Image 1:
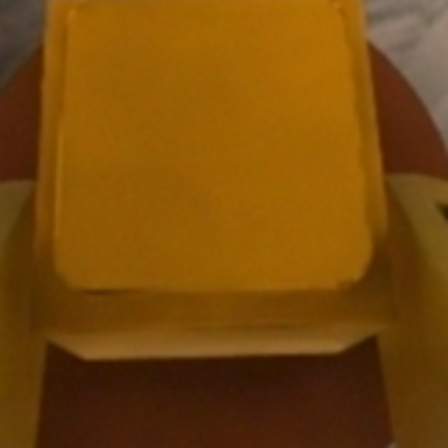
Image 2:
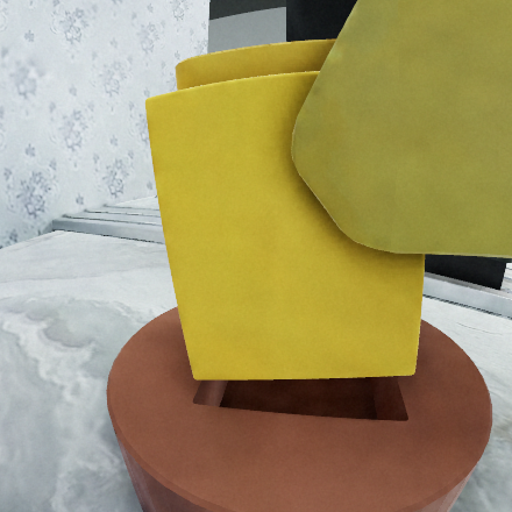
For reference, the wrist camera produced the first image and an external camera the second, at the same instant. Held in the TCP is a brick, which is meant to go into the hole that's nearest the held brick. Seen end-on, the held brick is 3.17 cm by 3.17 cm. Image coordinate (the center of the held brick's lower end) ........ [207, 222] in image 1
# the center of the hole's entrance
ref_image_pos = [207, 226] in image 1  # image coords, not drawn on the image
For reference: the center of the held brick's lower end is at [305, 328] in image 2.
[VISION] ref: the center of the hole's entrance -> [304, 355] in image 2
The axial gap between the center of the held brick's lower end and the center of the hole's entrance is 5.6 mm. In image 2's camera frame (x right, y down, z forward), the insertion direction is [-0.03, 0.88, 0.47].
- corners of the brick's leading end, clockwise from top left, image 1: [89, 108], [318, 102], [341, 351], [82, 359]
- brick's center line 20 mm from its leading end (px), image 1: [208, 188]
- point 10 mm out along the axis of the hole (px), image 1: [206, 222]
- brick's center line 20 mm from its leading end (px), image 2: [297, 213]
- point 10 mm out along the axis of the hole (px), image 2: [308, 305]
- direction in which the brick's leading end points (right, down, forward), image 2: [0.09, 0.89, 0.44]
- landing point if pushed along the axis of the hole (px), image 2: [303, 355]
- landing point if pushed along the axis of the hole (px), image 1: [208, 225]
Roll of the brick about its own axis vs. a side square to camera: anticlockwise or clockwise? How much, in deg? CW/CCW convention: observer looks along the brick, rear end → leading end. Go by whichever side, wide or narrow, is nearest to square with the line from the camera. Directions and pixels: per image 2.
clockwise, 3°
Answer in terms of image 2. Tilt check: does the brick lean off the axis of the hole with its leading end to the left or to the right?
right
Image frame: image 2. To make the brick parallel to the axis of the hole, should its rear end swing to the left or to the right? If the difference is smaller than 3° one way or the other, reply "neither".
right
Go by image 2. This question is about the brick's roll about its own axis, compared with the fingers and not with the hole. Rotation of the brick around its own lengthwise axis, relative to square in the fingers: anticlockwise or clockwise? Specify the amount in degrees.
anticlockwise, 1°
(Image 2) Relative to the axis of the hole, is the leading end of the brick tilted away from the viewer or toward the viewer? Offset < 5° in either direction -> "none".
none
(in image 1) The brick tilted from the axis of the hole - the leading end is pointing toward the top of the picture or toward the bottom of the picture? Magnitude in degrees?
down, 7°
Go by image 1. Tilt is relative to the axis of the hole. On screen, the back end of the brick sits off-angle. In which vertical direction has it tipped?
Up
